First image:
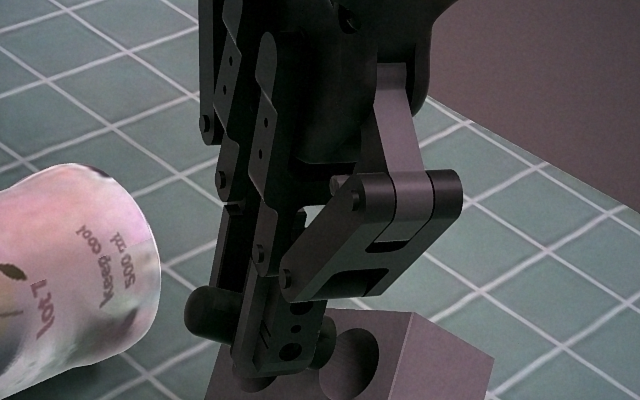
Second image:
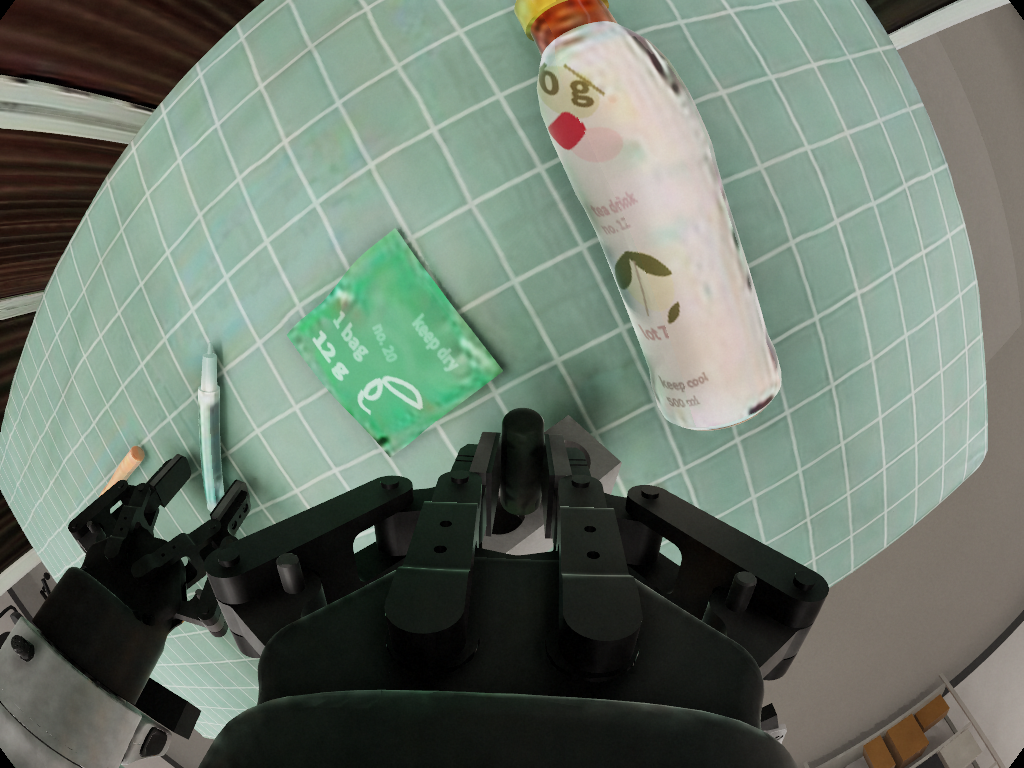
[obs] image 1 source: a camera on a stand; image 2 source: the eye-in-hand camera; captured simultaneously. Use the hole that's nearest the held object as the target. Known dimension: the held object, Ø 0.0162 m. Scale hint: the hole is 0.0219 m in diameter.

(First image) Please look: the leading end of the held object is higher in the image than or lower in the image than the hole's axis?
Higher

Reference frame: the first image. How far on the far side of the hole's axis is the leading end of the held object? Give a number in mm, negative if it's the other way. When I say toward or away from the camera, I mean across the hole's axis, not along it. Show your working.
The first image: leading end at (318, 342), hole at (348, 364)
The second image: leading end at (520, 499), hole at (499, 509)
Let g be the gap along the axis, d the offset away from the first image's camera, and s the offset downward in the first image
s ≈ -1.6 mm
In the first image it looks 10.5 mm out along the axis: 0.72 g + 0.7 d = 10.5
In the second image it looks 9.0 mm across the axis (right is positive): 0.97 d - 0.25 s = 9.0
Solving: g = 6.0 mm, d = 8.9 mm
=> 8.9

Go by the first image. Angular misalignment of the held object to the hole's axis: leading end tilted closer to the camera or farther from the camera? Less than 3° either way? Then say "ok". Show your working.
If it were straight, the held object would be seen about 47° from end-on
It's seen about 54° from end-on
Its rear end leans 54 - 47 = 7° farther from the camera, so its leading end points closer to the camera
=> Closer

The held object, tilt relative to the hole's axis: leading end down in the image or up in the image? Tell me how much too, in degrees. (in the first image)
10° up
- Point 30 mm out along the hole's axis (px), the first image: (278, 327)
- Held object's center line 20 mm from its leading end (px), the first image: (262, 326)
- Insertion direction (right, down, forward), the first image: [0.65, 0.40, 0.65]
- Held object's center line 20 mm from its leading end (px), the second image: (521, 465)
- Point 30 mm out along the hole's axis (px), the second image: (494, 473)
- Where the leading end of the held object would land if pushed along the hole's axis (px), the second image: (520, 505)
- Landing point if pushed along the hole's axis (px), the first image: (332, 349)

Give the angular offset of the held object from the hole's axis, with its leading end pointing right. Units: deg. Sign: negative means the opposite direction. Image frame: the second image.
-3
